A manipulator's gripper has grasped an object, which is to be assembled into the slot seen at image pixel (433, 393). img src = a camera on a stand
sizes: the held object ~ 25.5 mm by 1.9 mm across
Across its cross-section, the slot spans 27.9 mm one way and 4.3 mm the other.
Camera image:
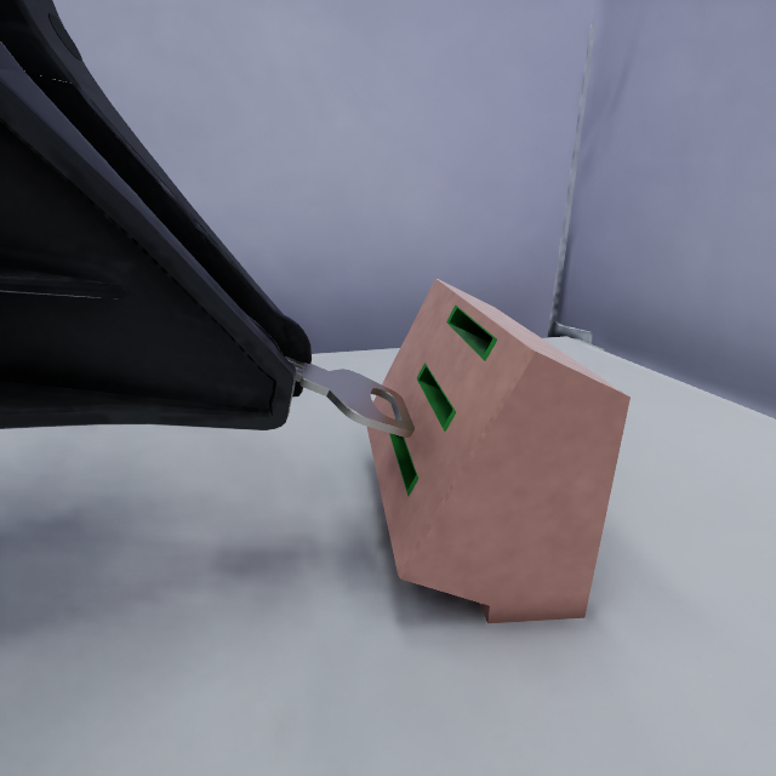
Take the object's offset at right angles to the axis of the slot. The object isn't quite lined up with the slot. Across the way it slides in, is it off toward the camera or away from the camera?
toward
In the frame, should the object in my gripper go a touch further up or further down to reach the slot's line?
up
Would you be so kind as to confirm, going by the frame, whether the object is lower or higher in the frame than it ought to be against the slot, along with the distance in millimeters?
Lower, 7 mm
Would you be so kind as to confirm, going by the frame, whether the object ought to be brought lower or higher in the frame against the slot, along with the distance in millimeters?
Higher, 7 mm
